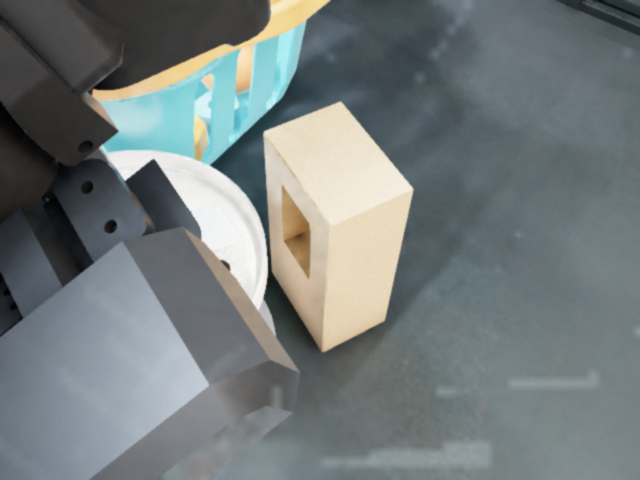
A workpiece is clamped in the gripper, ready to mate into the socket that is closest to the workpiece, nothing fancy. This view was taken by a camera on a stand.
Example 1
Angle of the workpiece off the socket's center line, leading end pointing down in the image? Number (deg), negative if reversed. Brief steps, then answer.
Leading end at [233, 252]
10 mm back along its center line: [209, 261]
If it were straight, that would be at [209, 263]
The difference has a component of 1.6 px up in the image
At about 2.66 px/mm, that's 1.6 / 2.66 = 0.6 mm
Its tail end leans asin(0.6 / 10) = 3° that way, so its leading end points down in the image
So: +3

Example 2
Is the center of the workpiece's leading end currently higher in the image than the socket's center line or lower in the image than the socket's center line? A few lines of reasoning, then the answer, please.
Leading end at [233, 252], socket at [295, 233]
Gap along the axis ≈ 25.0 mm
Pushed straight in, it lands at [291, 227]
Its miss has a component of 7.9 px up in the image
Scale that way ≈ 2.56 px/mm
Offset = 7.9 / 2.56 = 3.1 mm
So: higher

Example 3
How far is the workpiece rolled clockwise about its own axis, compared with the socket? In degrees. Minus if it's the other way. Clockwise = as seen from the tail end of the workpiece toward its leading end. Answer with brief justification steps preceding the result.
Across its leading end, its midline runs from [221, 234] to [246, 271]
Matched to the socket, that would run from [221, 233] to [246, 273]
So it's rolled about 6° counterclockwise
So: -6

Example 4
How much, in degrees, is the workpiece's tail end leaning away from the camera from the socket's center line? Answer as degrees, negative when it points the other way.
-6
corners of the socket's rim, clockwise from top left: [281, 182], [311, 226], [309, 281], [283, 240]
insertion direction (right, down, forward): [0.87, -0.40, 0.30]
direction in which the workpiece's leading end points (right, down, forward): [0.86, -0.33, 0.39]
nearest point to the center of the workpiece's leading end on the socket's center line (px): [238, 259]
